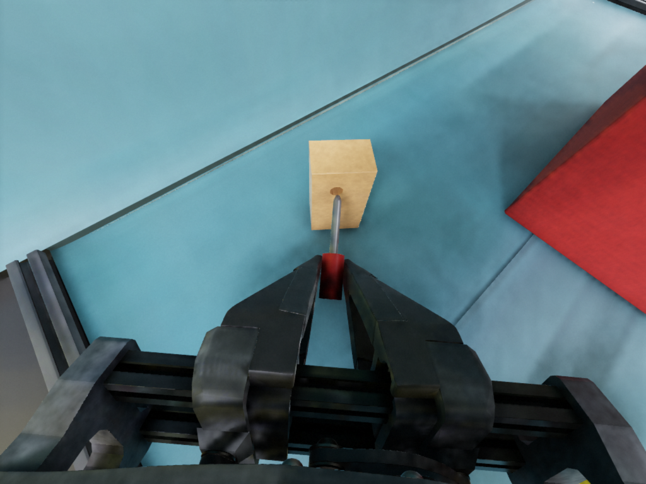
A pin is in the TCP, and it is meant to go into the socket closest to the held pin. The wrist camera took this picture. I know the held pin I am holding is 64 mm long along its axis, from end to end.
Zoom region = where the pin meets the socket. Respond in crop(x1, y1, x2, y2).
crop(300, 160, 400, 260)
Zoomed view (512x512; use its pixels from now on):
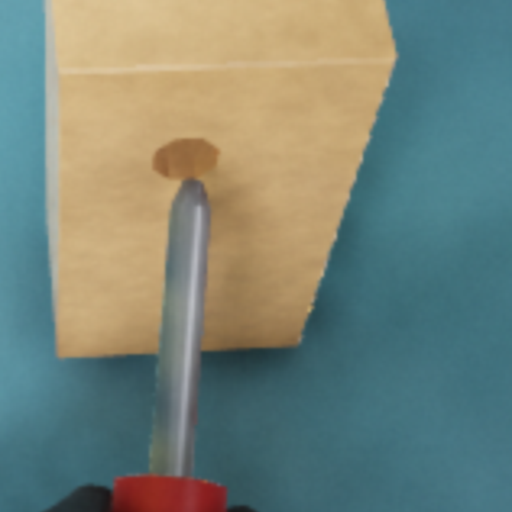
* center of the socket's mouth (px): [185, 159]
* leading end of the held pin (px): [192, 181]
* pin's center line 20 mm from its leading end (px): [180, 337]
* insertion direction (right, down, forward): [-0.08, -0.89, 0.44]
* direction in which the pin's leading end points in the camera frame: [0.08, -0.98, 0.20]
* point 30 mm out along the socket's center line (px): [213, 362]
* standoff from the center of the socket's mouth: 7.1 mm
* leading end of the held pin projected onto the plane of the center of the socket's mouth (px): [186, 135]
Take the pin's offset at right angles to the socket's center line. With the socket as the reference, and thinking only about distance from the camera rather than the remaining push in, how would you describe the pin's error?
Closer to the camera than the target
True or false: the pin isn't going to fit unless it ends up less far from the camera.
False
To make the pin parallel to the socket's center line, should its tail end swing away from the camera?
no
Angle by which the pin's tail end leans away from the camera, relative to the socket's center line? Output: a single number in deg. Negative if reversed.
13
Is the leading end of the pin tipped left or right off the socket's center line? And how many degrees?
11° right
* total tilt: 17°
